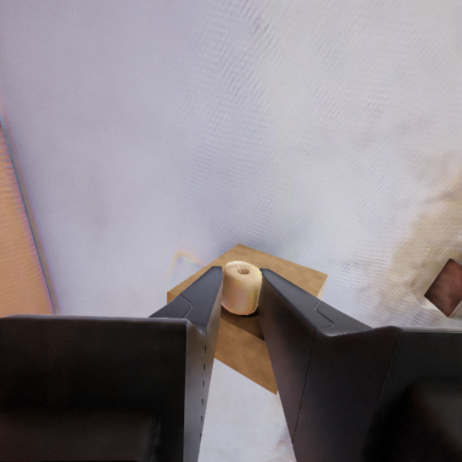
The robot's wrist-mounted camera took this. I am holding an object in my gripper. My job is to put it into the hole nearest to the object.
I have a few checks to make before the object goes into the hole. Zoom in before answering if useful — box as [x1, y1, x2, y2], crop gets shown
[190, 220, 300, 330]
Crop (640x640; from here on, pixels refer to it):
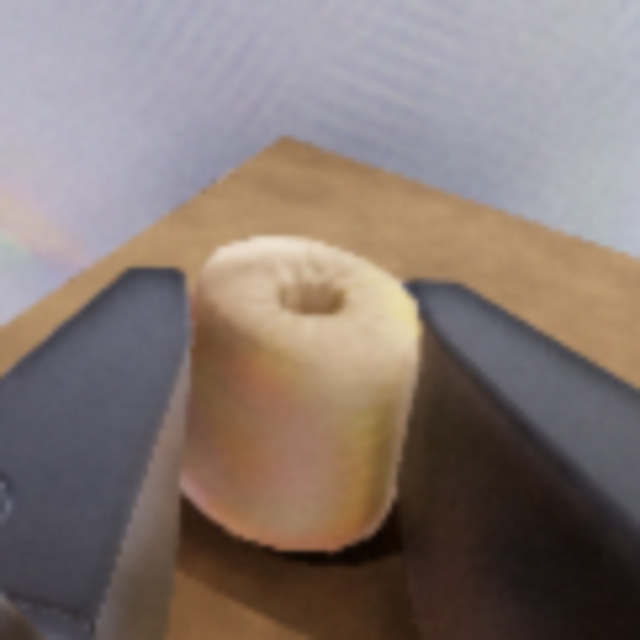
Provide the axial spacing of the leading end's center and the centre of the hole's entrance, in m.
0.004
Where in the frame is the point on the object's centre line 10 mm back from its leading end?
[293, 388]
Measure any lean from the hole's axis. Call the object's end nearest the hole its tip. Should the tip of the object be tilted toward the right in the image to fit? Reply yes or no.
yes
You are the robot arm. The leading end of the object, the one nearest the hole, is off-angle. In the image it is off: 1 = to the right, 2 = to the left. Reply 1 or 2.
2
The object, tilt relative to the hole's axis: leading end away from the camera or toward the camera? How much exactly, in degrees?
16° away
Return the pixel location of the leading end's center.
[278, 475]
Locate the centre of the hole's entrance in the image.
[300, 500]
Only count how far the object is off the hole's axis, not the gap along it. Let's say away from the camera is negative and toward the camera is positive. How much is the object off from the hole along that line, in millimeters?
+3 mm
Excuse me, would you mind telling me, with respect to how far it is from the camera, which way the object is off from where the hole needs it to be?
Too near the camera
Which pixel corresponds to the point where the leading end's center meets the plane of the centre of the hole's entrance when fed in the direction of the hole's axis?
[272, 522]
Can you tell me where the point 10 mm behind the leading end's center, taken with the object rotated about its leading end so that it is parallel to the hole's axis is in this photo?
[292, 360]
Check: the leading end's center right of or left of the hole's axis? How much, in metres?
0.002 m left
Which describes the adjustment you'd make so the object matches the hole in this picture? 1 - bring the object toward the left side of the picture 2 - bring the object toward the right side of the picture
2
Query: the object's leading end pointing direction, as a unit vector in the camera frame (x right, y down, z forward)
[-0.08, 0.76, 0.64]
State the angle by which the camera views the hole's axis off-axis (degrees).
51
